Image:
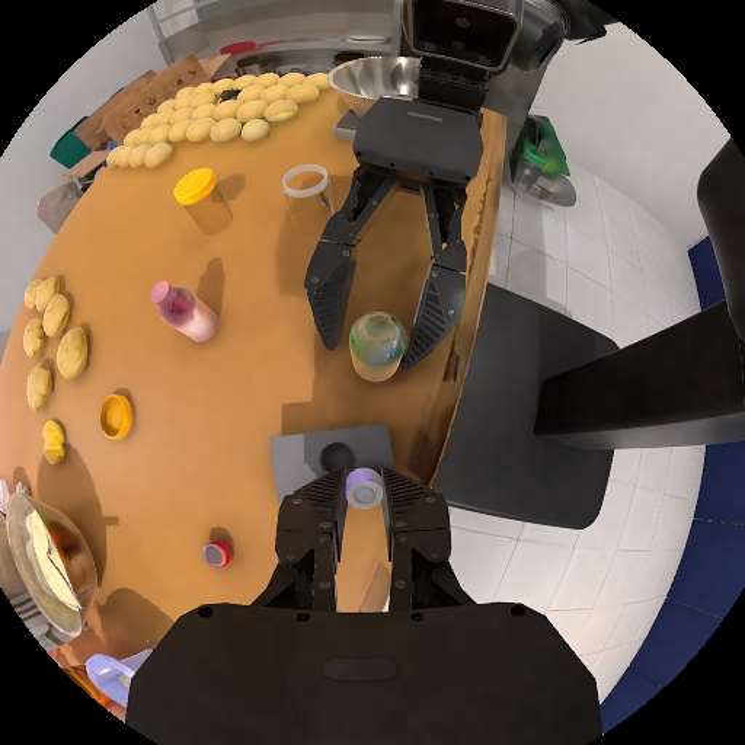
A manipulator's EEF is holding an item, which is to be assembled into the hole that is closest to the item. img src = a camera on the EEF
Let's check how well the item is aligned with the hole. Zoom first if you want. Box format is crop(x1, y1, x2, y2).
crop(300, 380, 460, 540)
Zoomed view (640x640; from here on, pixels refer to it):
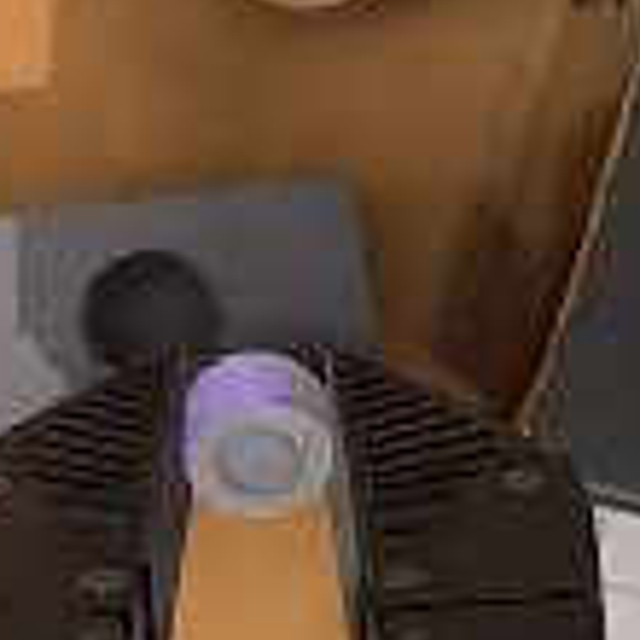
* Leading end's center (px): [256, 409]
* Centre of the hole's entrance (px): [148, 318]
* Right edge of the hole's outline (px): [219, 319]
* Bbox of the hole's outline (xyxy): [78, 248, 219, 388]
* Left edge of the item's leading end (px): [186, 409]
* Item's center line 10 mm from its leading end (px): [257, 442]
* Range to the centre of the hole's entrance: 20.2 cm

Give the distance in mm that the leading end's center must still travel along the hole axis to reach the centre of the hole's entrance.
Unclear when looking along the axis: about 0 to 8 mm. A side view would settle it.
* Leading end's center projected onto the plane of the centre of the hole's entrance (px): [257, 405]

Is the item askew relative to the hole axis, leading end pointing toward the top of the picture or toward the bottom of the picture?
Up

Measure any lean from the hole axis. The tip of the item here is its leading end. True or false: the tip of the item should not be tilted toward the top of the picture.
True

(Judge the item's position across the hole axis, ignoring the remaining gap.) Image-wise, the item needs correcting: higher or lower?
Higher

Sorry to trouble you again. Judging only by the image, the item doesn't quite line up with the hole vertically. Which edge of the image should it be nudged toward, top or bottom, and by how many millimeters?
Top, 15 mm

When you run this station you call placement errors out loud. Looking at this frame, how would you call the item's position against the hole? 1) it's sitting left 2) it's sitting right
2

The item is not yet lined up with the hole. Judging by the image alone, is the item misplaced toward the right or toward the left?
Toward the right
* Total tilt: 23°
